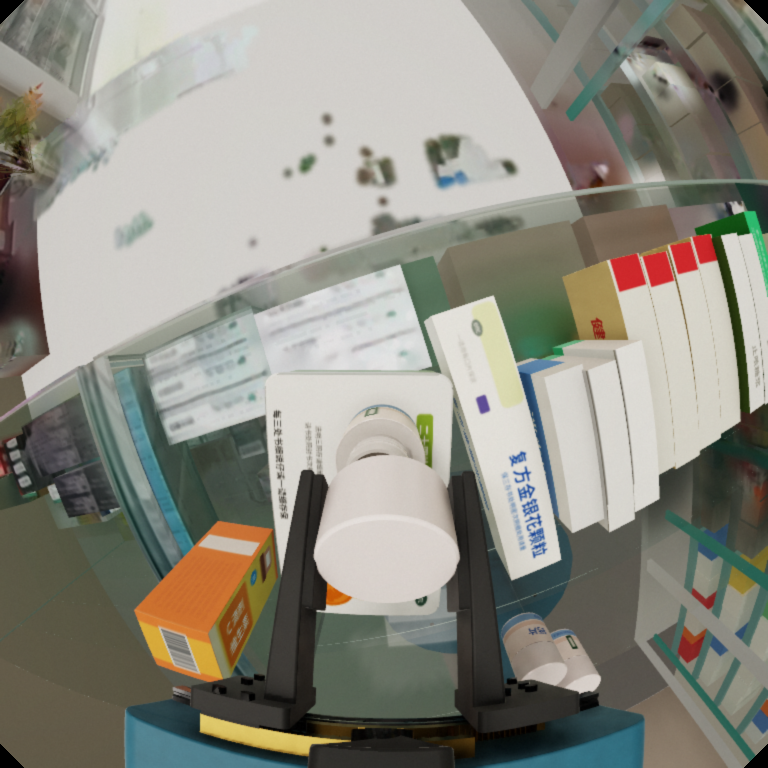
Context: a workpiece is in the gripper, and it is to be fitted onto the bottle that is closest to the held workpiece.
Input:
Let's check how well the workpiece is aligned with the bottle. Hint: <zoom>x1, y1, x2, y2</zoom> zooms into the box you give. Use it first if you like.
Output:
<zoom>300, 420, 470, 590</zoom>
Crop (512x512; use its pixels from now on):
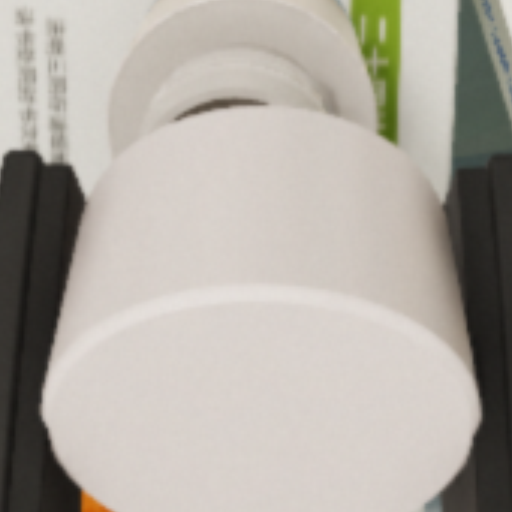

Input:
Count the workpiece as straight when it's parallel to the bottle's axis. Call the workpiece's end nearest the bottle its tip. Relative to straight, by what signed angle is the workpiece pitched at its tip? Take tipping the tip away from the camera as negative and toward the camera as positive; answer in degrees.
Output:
+18°

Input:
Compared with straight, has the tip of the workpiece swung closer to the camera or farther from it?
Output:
closer

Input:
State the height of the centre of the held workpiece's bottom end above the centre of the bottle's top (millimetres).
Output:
20.2

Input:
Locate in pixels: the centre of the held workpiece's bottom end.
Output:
(264, 253)

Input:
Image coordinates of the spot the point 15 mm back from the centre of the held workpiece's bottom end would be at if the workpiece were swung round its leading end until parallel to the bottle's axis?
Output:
(262, 317)

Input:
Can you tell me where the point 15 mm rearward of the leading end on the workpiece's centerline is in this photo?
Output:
(262, 353)

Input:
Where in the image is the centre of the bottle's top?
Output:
(235, 185)

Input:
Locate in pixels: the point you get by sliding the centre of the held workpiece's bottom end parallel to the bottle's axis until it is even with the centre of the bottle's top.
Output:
(265, 186)

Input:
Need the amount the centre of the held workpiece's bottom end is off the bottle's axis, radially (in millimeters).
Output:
3.8
